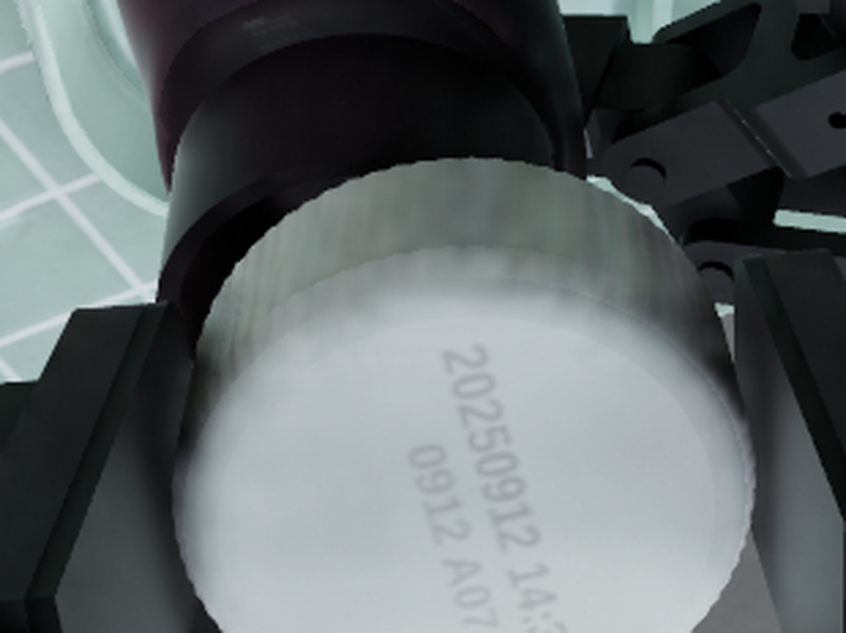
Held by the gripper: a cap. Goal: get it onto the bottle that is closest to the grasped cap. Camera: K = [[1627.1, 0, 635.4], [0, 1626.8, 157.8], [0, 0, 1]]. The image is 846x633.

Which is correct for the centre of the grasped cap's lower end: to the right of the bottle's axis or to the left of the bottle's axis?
right
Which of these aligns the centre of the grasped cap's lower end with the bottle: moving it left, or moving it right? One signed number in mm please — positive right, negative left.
-8
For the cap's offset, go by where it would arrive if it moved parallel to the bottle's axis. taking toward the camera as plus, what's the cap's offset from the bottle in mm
+4 mm
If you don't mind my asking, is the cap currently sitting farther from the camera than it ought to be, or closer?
closer
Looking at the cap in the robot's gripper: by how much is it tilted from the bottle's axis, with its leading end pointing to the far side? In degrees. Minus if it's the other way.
13
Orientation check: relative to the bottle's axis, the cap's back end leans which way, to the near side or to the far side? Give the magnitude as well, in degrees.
13° to the near side
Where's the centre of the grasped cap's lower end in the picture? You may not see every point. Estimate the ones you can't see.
[466, 393]
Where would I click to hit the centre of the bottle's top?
[366, 318]
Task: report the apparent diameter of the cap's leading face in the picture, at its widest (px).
535
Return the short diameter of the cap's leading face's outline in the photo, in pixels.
445
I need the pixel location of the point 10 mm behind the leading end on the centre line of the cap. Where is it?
[468, 471]
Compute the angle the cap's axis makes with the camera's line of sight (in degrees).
34
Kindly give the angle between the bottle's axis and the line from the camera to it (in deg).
44
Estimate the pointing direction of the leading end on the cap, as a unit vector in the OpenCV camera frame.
[-0.11, -0.44, 0.89]
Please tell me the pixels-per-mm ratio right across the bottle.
11.9
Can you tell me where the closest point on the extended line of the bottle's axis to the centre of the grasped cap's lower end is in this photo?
[365, 433]
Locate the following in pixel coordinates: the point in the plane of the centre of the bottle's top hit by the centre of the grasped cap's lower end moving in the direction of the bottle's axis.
[459, 280]
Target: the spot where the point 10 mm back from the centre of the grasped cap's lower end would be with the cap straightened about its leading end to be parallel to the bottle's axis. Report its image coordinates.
[471, 494]
